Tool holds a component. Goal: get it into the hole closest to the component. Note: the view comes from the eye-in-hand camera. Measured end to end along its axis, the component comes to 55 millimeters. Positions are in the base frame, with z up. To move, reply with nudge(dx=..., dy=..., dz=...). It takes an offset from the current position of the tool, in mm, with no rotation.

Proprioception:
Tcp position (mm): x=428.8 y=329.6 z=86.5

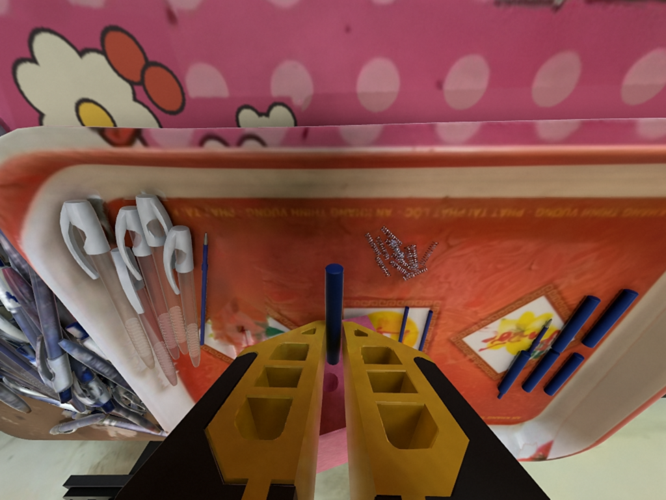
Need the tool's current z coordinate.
86.5 mm

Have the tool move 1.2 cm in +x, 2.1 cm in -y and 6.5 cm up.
nudge(dx=12.0, dy=-21.0, dz=65.0)
